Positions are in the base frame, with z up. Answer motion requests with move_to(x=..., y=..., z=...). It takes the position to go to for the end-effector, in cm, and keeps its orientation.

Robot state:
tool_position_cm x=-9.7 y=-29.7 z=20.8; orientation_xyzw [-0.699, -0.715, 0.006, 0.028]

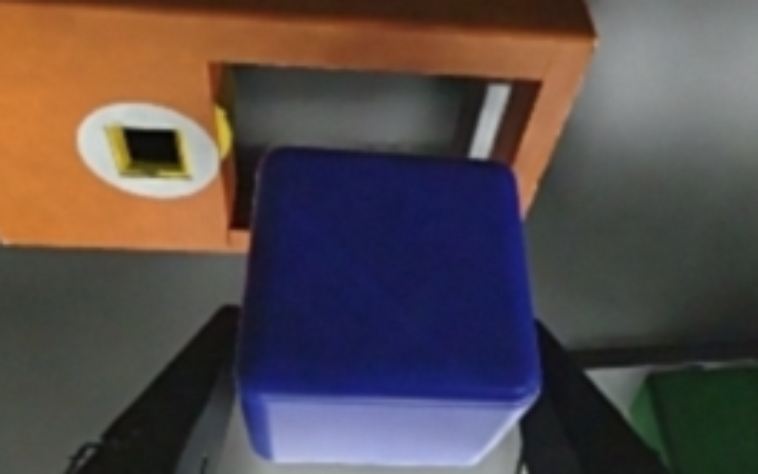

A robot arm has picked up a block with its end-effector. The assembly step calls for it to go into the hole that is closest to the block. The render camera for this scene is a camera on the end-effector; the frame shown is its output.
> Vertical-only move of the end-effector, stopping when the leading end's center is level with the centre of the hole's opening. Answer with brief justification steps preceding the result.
Now at x=-9.7 y=-29.7 z=20.8
Move by x=0.0 y=0.0 z=-1.1
x: -9.7 + 0.0 = -9.7
y: -29.7 + 0.0 = -29.7
z: 20.8 - 1.1 = 19.7
Final answer: move_to(x=-9.7, y=-29.7, z=19.7)
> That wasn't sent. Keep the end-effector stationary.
move_to(x=-9.7, y=-29.7, z=20.8)
